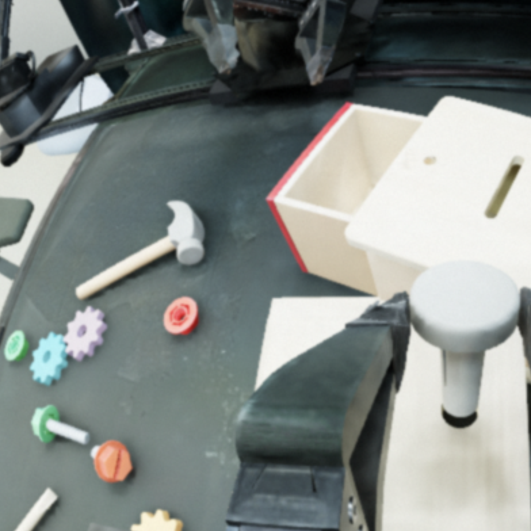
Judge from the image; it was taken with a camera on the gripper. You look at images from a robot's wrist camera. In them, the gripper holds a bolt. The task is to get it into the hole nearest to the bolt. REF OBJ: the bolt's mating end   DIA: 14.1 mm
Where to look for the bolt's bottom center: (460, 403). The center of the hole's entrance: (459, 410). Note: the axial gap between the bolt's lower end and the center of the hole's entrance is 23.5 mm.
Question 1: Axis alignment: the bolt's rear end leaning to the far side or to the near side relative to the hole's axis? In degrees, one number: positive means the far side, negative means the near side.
20.4

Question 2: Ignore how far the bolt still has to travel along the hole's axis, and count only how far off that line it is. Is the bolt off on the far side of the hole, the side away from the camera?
No

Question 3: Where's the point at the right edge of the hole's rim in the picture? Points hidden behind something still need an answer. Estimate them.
(478, 410)

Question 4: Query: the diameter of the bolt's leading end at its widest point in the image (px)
36 px

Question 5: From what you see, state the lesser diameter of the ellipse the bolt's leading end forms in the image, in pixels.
28 px

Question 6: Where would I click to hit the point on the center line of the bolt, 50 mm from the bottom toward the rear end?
(464, 304)

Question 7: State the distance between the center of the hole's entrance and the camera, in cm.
20.5 cm

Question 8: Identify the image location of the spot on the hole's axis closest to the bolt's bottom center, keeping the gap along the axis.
(460, 393)

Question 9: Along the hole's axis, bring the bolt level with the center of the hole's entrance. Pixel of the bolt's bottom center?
(460, 418)
